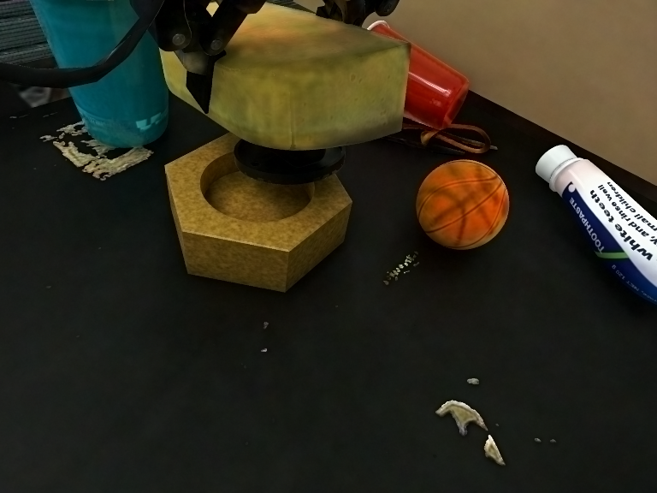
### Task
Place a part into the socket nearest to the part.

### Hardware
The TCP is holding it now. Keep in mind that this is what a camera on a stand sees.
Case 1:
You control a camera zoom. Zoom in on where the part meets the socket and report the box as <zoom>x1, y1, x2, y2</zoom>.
<zoom>160, 0, 460, 300</zoom>
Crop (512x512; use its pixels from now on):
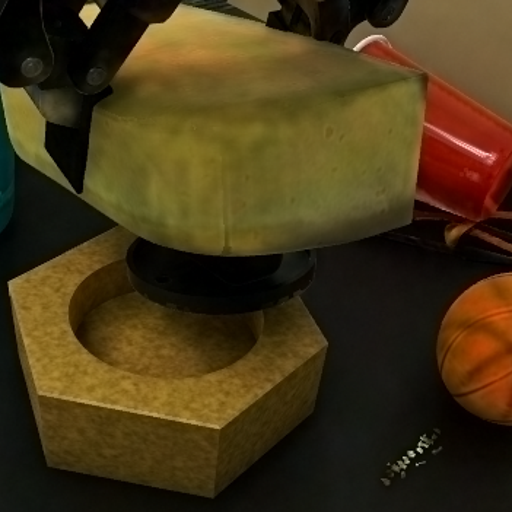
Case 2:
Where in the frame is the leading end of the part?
(222, 269)
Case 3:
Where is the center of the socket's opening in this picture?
(167, 311)
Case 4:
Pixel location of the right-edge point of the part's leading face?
(315, 267)
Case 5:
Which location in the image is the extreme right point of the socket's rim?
(263, 318)
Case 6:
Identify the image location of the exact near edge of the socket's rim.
(161, 378)
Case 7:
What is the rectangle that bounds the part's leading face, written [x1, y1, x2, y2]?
[128, 231, 315, 315]
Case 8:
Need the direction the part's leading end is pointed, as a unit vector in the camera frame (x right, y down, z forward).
[-0.01, 0.80, 0.60]
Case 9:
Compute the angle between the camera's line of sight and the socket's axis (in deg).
50
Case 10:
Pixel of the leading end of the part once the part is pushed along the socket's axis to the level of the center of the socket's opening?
(220, 297)
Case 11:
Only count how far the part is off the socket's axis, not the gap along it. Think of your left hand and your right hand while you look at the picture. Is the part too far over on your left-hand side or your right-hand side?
It's too far over on the right-hand side.
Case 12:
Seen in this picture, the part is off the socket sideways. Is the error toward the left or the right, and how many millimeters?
Toward the right, 19 mm
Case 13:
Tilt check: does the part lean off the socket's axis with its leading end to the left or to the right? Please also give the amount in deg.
6° right
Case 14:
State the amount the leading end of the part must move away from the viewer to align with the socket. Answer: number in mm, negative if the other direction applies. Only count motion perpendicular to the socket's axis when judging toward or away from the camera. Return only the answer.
-10
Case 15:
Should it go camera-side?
Yes.
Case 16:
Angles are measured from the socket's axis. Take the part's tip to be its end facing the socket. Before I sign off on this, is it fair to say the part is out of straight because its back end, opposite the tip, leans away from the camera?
Yes
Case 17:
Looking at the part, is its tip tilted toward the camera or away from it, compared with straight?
toward
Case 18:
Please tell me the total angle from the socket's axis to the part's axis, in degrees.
12
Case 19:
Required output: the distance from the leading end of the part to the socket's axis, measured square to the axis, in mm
22
